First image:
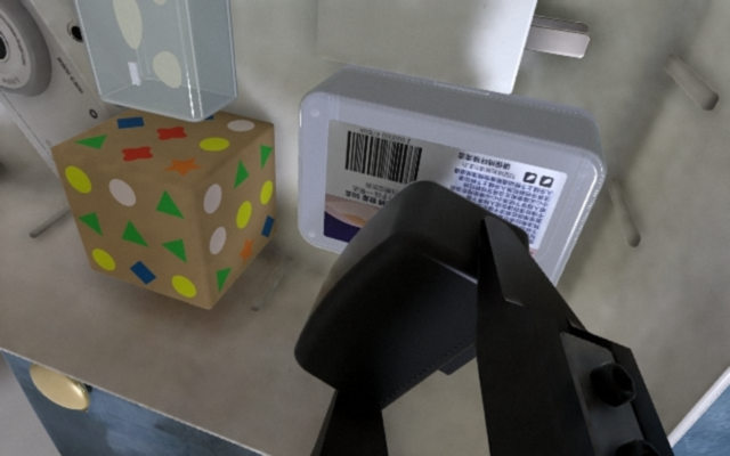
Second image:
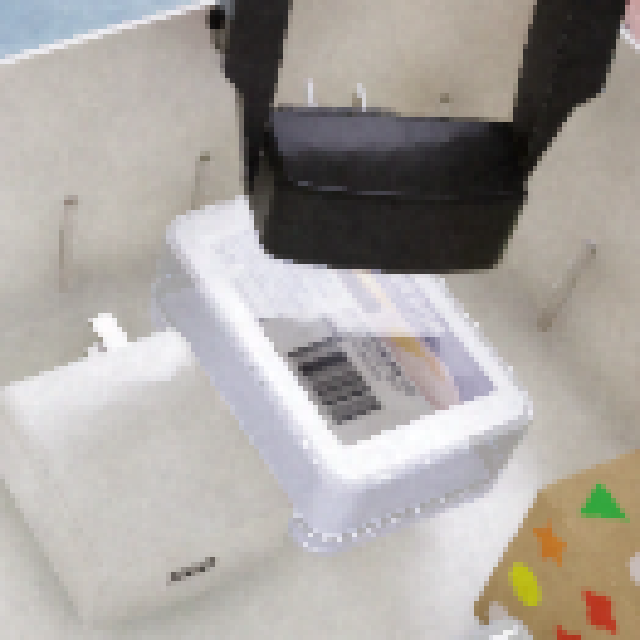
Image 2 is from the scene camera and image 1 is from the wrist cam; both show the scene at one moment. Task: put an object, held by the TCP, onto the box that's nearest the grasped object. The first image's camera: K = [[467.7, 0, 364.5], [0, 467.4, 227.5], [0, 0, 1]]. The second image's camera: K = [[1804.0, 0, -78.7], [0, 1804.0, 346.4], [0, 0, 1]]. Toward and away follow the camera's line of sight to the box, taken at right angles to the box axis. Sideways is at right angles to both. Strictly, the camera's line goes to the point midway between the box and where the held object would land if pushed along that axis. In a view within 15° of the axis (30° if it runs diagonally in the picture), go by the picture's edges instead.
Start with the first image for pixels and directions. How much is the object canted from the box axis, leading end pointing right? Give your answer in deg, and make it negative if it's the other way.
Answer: -5
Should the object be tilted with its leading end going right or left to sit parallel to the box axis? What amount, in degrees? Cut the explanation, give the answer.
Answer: 5° right
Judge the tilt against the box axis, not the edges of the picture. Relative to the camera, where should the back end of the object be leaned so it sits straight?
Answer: Toward the camera
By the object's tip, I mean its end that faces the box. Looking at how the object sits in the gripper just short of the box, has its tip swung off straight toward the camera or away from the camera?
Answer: Its tip has swung 2° toward the camera.
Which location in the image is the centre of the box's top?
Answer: (426, 208)
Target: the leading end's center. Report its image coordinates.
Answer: (403, 268)
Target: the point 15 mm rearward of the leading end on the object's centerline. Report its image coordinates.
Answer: (391, 310)
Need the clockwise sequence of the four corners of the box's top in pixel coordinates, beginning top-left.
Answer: (296, 87), (616, 156), (543, 316), (296, 243)
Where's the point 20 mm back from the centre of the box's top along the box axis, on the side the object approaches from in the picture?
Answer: (411, 244)
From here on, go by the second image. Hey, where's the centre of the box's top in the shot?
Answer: (345, 314)
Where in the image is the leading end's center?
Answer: (373, 230)
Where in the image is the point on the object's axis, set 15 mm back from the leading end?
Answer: (388, 183)
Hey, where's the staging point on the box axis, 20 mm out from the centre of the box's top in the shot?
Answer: (363, 263)
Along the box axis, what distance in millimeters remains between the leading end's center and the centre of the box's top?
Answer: 31.5 mm
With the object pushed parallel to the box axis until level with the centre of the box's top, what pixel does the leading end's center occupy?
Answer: (343, 312)
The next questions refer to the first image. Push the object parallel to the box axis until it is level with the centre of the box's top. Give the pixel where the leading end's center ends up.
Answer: (428, 207)
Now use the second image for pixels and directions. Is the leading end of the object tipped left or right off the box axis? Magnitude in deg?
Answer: 2° right
